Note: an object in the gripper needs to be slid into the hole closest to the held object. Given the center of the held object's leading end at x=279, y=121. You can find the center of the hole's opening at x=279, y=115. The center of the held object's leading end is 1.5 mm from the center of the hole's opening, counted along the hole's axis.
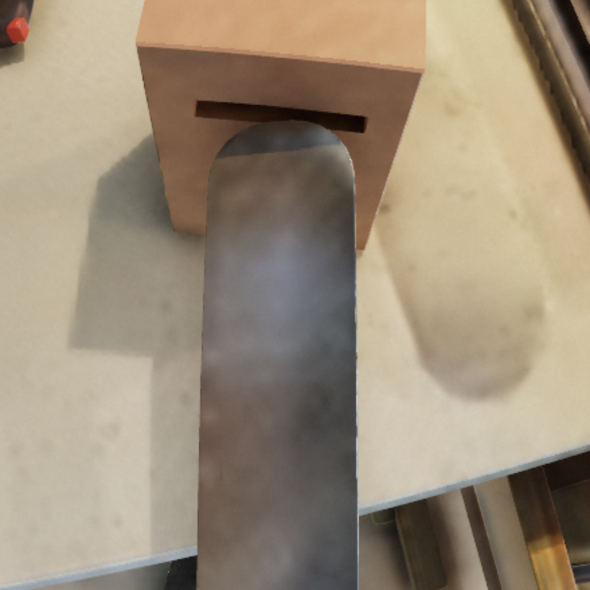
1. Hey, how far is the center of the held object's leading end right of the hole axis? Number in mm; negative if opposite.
0

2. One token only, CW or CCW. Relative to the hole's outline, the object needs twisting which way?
CW

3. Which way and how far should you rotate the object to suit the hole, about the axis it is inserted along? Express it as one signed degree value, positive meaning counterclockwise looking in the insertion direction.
-14°

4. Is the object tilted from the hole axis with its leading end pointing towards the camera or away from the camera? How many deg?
towards, 8°

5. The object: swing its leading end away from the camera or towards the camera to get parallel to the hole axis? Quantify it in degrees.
away, 8°

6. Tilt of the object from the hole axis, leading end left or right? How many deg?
left, 6°

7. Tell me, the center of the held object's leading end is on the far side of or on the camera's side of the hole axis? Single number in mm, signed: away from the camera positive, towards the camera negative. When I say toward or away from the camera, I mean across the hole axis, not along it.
-1

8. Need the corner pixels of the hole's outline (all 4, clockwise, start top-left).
x=191, y=98, x=369, y=116, x=365, y=133, x=193, y=116

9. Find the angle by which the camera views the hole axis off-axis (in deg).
59°

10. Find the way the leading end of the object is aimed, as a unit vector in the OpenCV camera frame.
[-0.01, -0.98, 0.18]

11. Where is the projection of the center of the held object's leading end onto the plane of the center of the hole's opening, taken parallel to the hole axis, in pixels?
x=280, y=114
